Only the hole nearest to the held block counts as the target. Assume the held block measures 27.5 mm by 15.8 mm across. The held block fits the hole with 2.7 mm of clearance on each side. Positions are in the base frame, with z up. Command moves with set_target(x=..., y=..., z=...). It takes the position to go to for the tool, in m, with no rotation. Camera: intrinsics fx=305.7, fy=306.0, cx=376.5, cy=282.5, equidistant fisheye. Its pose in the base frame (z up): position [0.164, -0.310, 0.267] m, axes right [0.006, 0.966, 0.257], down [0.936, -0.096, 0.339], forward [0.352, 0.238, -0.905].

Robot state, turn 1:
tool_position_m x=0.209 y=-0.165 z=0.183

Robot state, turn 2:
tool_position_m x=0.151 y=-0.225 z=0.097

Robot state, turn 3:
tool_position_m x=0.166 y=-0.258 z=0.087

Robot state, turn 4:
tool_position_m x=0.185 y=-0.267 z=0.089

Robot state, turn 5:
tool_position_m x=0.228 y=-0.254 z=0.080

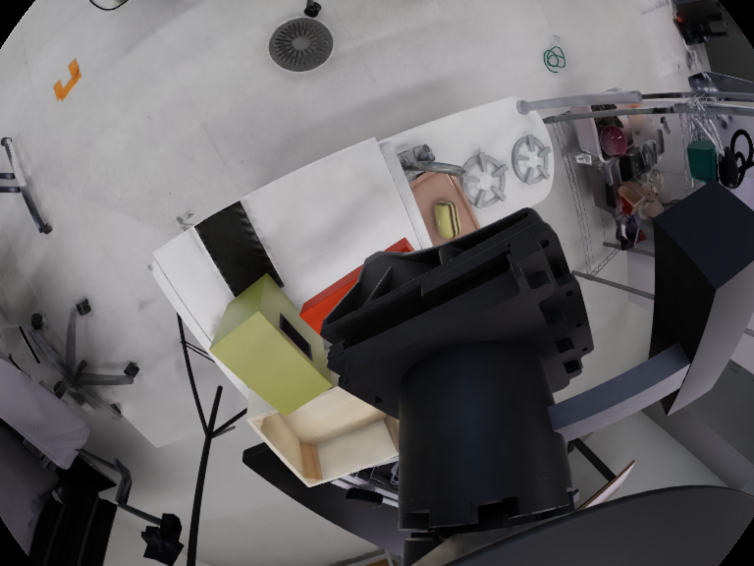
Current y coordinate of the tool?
-0.254
